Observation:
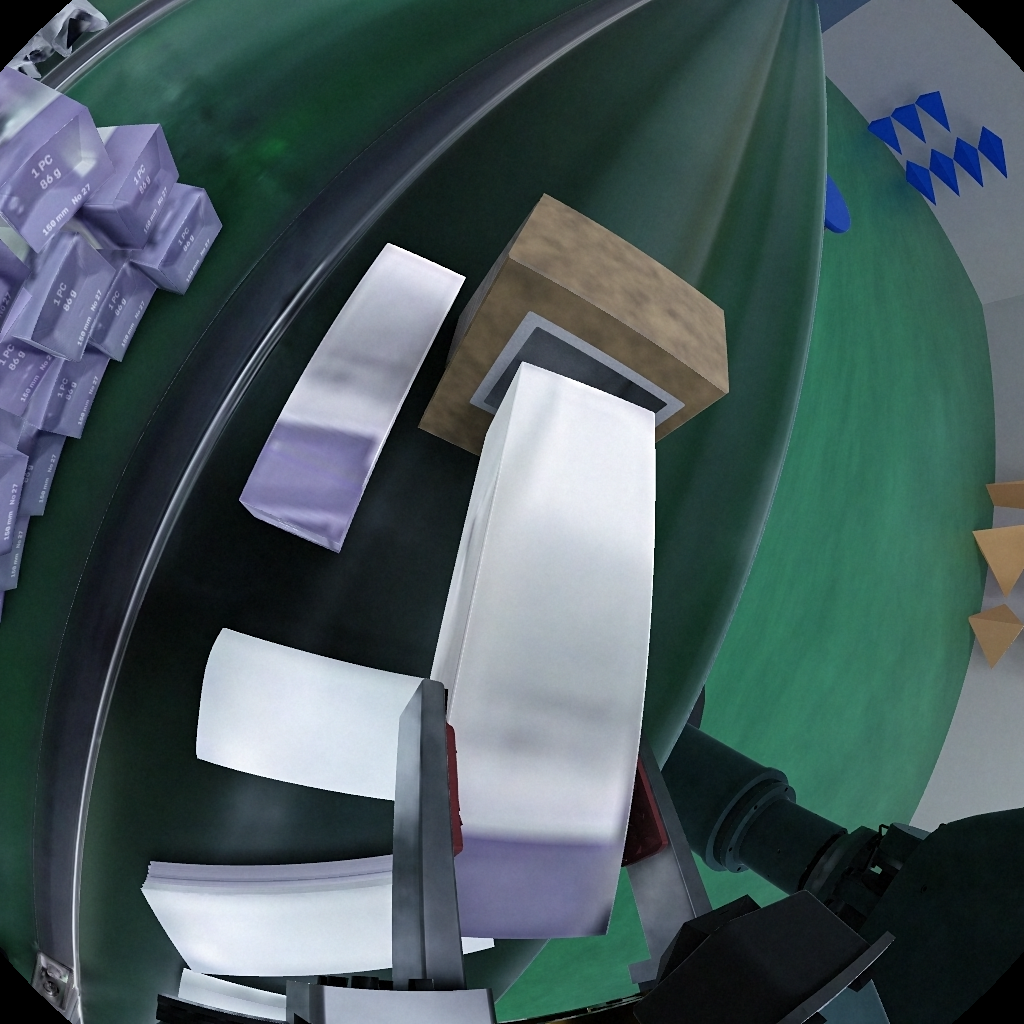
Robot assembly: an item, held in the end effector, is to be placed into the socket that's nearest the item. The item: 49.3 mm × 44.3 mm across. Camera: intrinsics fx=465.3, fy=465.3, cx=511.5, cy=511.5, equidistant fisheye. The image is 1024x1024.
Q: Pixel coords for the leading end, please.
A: (565, 423)
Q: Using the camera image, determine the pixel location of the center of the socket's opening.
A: (570, 401)
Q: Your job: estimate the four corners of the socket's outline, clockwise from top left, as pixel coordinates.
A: (536, 326), (667, 404), (594, 459), (483, 402)
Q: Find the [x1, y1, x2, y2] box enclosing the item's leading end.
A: [485, 361, 655, 472]
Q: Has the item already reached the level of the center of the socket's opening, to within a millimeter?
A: no
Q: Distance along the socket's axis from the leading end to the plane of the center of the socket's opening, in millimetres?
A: 9 mm
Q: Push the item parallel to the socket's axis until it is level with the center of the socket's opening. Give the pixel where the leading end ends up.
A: (570, 405)
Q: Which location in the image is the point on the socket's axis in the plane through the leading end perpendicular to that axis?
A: (565, 420)
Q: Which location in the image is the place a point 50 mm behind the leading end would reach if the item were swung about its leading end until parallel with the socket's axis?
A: (532, 546)
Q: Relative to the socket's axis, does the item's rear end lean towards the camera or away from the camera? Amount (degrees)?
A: towards, 1.2 deg
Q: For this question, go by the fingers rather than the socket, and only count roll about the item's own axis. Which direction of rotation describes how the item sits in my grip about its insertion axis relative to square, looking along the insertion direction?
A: Counterclockwise
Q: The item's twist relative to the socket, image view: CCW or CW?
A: CCW
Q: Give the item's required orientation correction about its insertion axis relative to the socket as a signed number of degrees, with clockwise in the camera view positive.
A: 6.6°
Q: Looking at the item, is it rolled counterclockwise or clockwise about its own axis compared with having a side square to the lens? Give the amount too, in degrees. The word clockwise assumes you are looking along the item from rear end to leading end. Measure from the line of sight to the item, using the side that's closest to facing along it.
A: clockwise, 18.9 deg
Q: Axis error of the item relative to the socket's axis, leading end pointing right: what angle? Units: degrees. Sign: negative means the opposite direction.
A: -5.8
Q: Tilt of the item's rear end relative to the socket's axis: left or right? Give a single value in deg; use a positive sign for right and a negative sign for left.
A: 5.8
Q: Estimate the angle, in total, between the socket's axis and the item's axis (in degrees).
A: 5.9 deg
